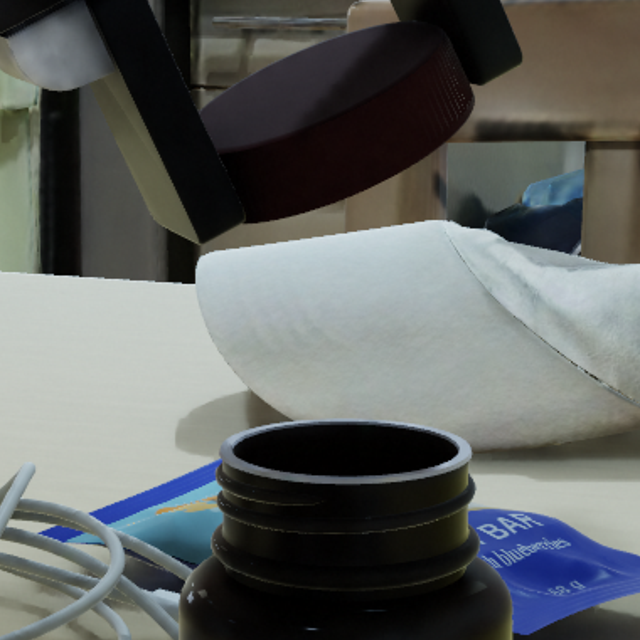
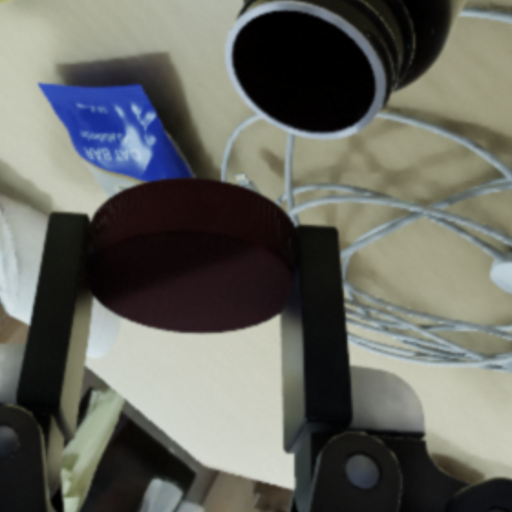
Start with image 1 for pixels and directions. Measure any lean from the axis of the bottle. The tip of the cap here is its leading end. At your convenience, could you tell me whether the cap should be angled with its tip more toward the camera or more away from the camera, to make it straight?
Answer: Toward
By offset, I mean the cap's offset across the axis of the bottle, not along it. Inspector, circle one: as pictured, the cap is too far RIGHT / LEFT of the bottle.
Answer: Left
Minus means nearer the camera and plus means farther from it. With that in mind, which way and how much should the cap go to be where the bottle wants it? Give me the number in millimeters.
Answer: -12.3 mm
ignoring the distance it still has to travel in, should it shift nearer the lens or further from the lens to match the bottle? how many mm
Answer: nearer the lens, 12.3 mm
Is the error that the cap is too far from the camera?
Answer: Yes
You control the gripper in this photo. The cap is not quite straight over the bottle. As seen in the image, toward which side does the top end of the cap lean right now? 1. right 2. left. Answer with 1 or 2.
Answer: 2
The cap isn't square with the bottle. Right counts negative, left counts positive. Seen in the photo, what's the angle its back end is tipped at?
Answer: 22°
